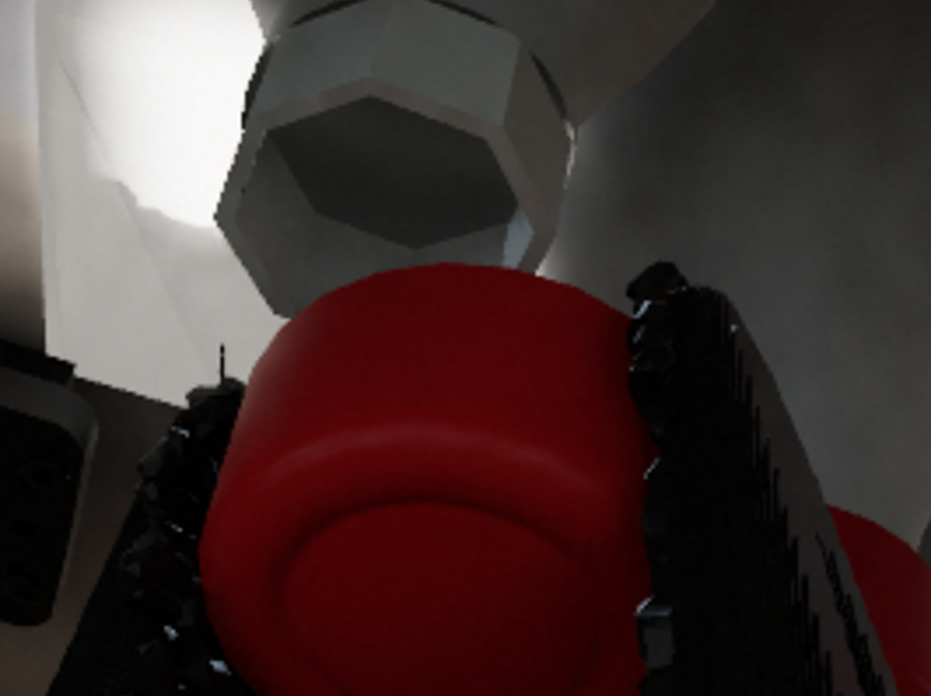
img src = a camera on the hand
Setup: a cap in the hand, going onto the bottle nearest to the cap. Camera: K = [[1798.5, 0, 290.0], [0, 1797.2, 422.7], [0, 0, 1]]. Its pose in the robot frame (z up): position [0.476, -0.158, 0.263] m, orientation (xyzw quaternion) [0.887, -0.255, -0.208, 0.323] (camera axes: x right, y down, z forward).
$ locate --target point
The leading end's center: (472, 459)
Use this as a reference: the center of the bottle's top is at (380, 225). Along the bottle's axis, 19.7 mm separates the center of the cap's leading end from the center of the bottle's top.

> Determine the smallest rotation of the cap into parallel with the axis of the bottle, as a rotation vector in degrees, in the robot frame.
[3, -2, 0]
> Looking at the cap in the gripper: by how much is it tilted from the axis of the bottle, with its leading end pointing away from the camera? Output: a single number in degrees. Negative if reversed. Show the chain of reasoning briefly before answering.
Leading end at (472, 459)
10 mm back along its center line: (451, 572)
If it were straight, that would be at (449, 580)
The difference has a component of 7.4 px closer to the camera
At about 11.49 px/mm, that's 7.4 / 11.49 = 0.6 mm
Its tail end leans asin(0.6 / 10) = 3° that way, so its leading end points farther from the camera
Final answer: +3
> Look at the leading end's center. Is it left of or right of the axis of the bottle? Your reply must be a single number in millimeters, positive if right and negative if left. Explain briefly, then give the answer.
Leading end at (472, 459), bottle at (380, 225)
Gap along the axis ≈ 19.7 mm
Pushed straight on, it lands at (510, 263)
Its miss has a component of 134.4 px right
Scale that way ≈ 14.45 px/mm
Offset = 134.4 / 14.45 = 9.3 mm
Final answer: +9.3
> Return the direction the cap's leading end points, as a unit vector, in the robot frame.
[-0.04, -0.05, -1.00]
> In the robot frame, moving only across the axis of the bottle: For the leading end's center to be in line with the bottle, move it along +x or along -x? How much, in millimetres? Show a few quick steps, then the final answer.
Move right ≈ -9.3 mm, along [0.72, -0.69, 0.00]
Move farther from the camera ≈ -0.7 mm, along [-0.69, -0.72, 0.00]
x: -9.3 × 0.72 + -0.7 × -0.69 = -6.2 mm
Final answer: 6.2 mm -x
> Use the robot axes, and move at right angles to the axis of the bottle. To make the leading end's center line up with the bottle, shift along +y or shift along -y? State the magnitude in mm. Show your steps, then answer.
Move right ≈ -9.3 mm, along [0.72, -0.69, 0.00]
Move farther from the camera ≈ -0.7 mm, along [-0.69, -0.72, 0.00]
y: -9.3 × -0.69 + -0.7 × -0.72 = 6.9 mm
Final answer: 6.9 mm +y
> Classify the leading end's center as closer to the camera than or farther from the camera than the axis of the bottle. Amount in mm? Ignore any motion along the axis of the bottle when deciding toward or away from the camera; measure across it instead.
0.7 mm farther
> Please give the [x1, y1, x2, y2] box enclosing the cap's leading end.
[239, 262, 717, 627]
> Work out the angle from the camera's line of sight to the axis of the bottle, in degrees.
38
